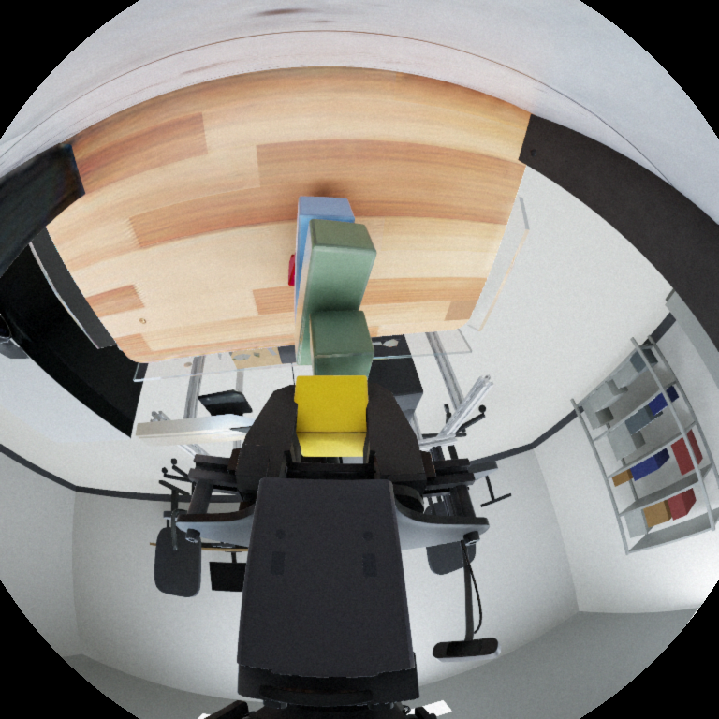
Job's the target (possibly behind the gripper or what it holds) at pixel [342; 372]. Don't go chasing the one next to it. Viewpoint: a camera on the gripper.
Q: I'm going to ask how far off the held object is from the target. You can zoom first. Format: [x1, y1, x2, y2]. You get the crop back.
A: [220, 330, 380, 490]
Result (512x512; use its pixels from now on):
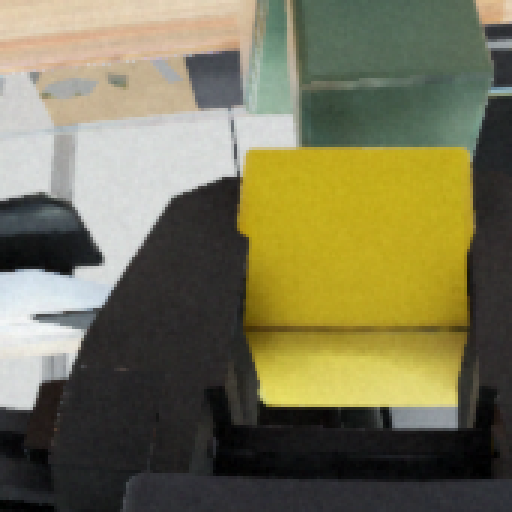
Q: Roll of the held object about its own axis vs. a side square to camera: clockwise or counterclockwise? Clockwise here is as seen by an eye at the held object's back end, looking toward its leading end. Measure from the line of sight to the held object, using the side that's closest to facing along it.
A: Counterclockwise
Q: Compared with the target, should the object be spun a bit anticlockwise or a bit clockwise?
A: clockwise
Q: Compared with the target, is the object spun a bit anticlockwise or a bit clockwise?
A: anticlockwise
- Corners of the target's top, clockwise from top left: (299,84), (498,72), (469,182), (301,195)
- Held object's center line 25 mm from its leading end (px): (358,365)
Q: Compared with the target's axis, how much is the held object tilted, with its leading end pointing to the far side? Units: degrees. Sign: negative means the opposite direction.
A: +1.5
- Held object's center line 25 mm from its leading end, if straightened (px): (385,364)
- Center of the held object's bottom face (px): (361,201)
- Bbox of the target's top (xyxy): [299, 72, 498, 195]
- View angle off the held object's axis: 59.1°
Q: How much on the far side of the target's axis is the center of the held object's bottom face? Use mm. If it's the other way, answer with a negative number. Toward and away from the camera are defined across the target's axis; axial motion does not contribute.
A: -4
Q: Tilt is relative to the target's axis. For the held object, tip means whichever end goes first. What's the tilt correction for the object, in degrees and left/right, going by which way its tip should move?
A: 7.9° left
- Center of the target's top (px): (392,138)
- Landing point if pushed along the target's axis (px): (351,131)
